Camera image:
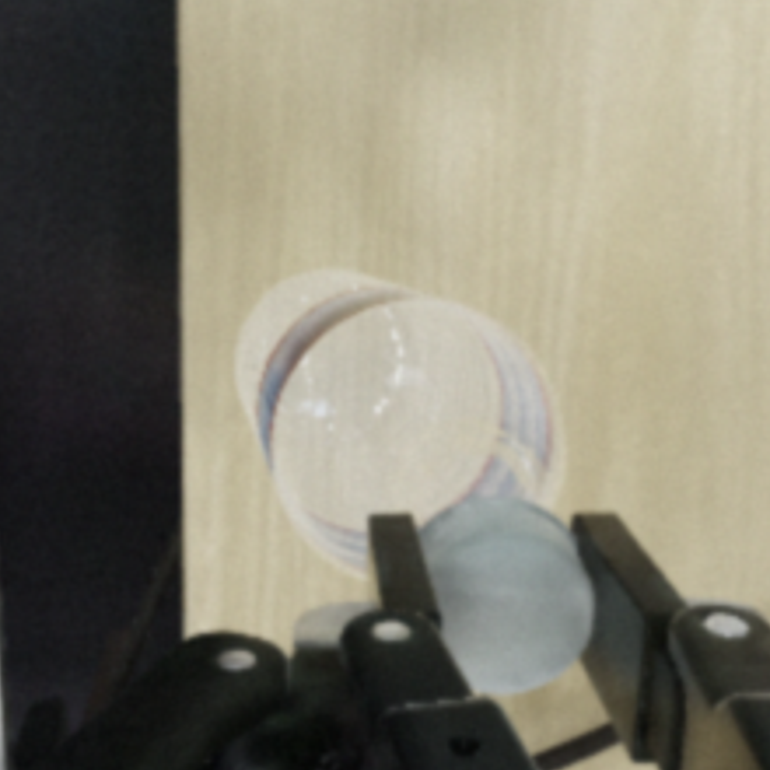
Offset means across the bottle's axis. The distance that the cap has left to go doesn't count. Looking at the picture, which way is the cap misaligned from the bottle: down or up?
Down

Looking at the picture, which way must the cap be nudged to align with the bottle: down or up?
Up

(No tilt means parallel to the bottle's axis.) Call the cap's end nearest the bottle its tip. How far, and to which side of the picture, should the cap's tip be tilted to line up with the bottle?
7° to the left

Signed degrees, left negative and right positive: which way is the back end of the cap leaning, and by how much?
-7°

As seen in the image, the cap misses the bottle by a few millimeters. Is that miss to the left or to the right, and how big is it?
To the left, 3.4 mm

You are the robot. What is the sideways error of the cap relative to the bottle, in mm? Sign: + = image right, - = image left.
-3.4 mm

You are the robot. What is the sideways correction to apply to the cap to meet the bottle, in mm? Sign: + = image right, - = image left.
+3.4 mm

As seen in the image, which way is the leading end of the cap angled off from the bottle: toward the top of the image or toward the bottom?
top

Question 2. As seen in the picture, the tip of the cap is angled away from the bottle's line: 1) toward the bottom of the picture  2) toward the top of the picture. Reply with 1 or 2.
2
